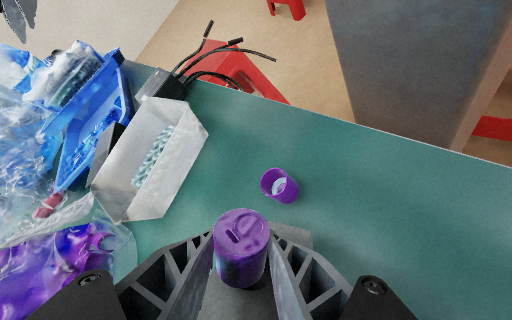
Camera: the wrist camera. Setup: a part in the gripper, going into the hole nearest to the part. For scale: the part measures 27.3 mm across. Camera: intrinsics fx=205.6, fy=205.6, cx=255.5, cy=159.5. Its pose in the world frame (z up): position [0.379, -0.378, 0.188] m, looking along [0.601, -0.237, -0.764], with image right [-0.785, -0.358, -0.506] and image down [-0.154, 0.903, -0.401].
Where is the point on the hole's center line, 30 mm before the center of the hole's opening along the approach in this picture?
(244, 225)
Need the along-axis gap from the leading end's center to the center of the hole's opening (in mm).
3.9
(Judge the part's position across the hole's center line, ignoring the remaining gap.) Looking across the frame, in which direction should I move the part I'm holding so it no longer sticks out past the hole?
To the right.
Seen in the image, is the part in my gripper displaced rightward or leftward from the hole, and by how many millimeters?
Leftward, 6.6 mm
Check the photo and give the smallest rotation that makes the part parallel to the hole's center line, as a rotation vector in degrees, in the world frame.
[1, 11, 10]
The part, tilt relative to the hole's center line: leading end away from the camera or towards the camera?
Away
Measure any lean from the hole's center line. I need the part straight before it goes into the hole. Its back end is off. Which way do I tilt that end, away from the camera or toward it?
Away from the camera.
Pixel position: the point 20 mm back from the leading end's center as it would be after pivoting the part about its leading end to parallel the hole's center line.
(234, 236)
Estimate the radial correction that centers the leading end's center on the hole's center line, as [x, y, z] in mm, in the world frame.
[-4.9, -3.3, -3.0]
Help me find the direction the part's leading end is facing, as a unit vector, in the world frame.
[0.26, 0.63, -0.73]
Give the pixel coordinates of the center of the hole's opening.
(253, 265)
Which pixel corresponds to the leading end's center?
(240, 262)
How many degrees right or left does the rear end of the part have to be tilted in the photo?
9° left.
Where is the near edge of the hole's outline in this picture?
(259, 289)
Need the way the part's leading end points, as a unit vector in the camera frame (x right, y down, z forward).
[-0.06, 0.82, 0.57]
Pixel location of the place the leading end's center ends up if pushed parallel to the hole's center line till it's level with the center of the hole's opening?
(241, 267)
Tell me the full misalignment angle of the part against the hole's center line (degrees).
15
